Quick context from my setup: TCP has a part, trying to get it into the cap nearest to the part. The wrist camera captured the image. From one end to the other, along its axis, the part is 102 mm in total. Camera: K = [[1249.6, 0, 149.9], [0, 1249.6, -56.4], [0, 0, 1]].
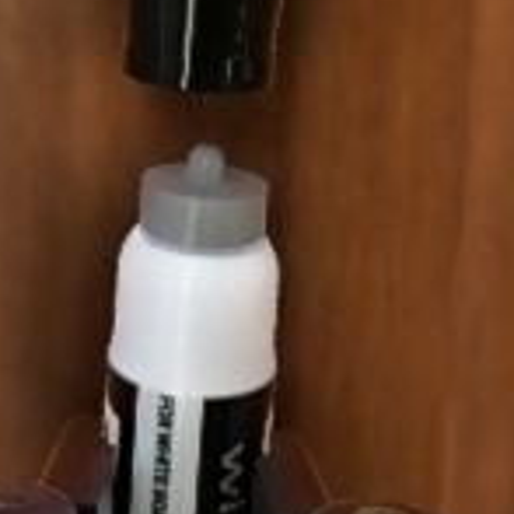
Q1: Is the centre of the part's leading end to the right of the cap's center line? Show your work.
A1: Leading end at (207, 145), cap at (196, 77)
Gap along the axis ≈ 6.9 mm
Pushed straight in, it lands at (213, 79)
Its miss has a component of 17.3 px to the right
Scale that way ≈ 9.78 px/mm
Offset = 17.3 / 9.78 = 1.8 mm
So: Yes

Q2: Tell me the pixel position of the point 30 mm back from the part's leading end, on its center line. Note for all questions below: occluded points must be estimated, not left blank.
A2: (187, 423)

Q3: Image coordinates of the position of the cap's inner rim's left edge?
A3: (127, 70)

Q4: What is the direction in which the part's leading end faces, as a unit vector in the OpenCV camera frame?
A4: [0.07, -0.99, -0.10]

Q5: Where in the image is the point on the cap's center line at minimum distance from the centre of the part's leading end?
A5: (190, 142)

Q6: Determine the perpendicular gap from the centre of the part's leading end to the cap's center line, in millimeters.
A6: 1.8 mm
